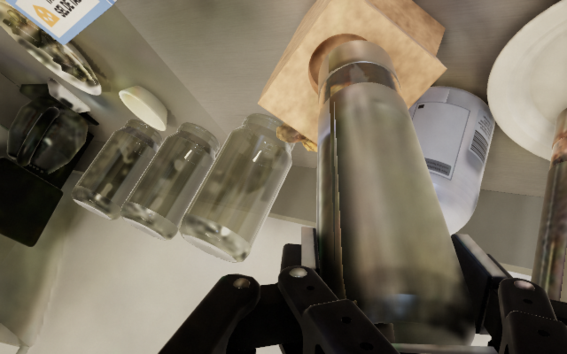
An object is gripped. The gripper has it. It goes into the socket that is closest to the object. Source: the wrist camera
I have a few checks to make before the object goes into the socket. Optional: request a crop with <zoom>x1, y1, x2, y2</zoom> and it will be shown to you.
<zoom>227, 0, 567, 340</zoom>
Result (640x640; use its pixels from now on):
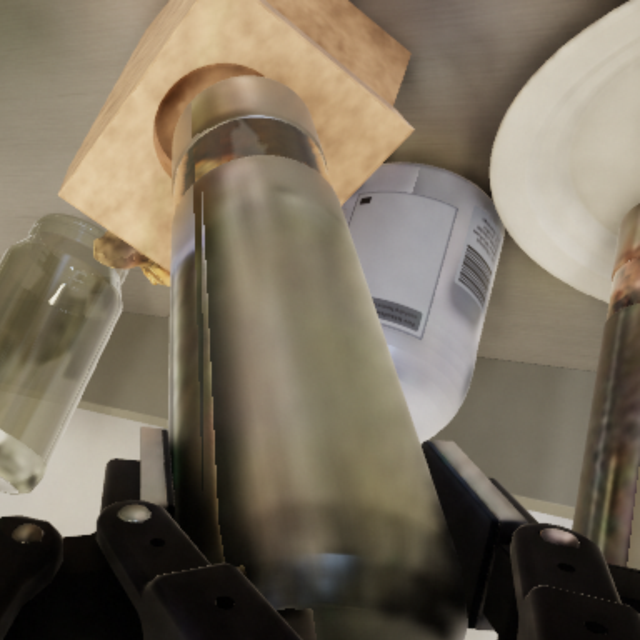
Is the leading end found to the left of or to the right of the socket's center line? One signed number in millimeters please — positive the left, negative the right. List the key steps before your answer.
Leading end at (242, 143), socket at (220, 133)
Gap along the axis ≈ 27.3 mm
Pushed straight in, it lands at (237, 123)
Its miss has a component of 19.2 px to the right
Scale that way ≈ 2.43 px/mm
Offset = 19.2 / 2.43 = 7.9 mm
=> -7.9
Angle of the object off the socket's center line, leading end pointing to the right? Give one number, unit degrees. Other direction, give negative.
2
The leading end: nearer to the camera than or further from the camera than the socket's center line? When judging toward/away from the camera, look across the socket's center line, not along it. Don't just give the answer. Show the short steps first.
Leading end at (242, 143), socket at (220, 133)
Gap along the axis ≈ 27.3 mm
Pushed straight in, it lands at (237, 123)
Its miss has a component of 5.5 px nearer to the camera
Scale that way ≈ 2.34 px/mm
Offset = 5.5 / 2.34 = 2.4 mm
=> nearer
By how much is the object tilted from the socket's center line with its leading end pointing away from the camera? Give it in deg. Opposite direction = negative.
-8
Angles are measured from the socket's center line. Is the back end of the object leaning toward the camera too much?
No
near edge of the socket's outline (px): (207, 65)
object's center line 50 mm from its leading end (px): (252, 208)
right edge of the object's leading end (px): (313, 127)
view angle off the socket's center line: 17°
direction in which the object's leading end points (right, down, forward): [0.08, -0.64, 0.77]
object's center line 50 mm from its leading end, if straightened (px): (252, 189)
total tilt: 8°
